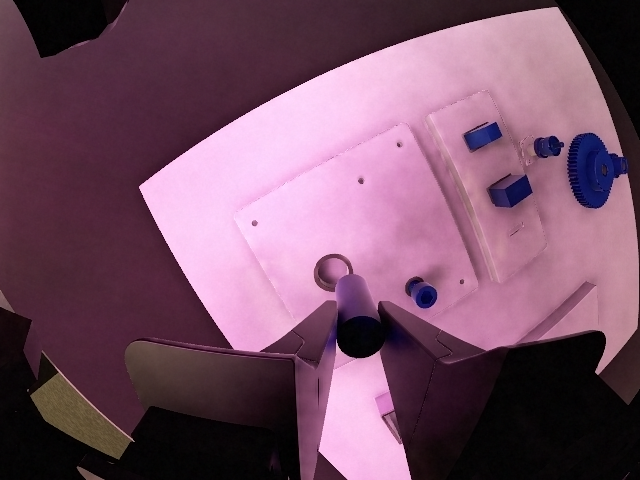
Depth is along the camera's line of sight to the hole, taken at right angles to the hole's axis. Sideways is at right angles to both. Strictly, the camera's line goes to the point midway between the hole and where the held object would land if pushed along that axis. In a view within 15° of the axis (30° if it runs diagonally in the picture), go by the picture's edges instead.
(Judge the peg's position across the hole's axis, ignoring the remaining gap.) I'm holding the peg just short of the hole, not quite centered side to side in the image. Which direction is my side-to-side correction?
Leftward.

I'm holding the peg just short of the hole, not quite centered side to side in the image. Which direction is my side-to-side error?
Rightward.

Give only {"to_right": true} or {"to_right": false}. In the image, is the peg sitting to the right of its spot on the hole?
{"to_right": true}

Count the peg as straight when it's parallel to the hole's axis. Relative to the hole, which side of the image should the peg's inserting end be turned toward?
Left

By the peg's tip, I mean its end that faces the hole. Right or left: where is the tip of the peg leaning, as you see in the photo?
right

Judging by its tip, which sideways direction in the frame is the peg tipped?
Right

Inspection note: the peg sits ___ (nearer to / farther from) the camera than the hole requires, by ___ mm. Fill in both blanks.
Farther from, 5 mm

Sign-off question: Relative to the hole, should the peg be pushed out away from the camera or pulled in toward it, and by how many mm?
In toward the camera, 5 mm

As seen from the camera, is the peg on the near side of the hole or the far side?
far
